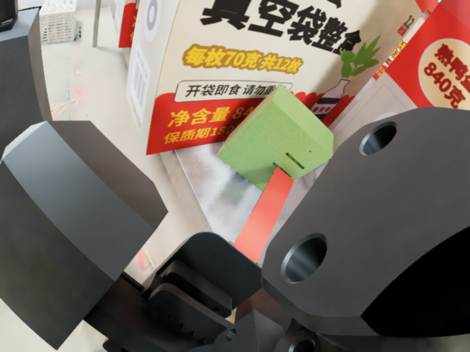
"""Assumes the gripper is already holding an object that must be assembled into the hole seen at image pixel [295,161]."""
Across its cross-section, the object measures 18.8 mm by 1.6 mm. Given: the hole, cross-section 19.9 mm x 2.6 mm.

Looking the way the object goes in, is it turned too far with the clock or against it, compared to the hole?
Against it

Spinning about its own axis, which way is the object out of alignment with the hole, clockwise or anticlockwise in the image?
It's out anticlockwise.

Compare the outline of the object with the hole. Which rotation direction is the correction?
Clockwise

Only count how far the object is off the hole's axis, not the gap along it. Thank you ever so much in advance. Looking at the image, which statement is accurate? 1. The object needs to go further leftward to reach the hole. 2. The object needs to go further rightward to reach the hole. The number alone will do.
2

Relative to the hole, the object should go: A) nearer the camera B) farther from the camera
A

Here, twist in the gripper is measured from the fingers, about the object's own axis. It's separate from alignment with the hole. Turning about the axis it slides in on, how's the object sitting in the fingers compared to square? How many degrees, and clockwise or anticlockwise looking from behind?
5 degrees anticlockwise

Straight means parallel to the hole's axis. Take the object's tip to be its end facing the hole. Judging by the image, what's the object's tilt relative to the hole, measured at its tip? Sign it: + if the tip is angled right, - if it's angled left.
6°

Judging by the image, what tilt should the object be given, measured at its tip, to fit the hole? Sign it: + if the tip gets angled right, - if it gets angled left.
-6°

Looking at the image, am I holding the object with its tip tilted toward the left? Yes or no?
No
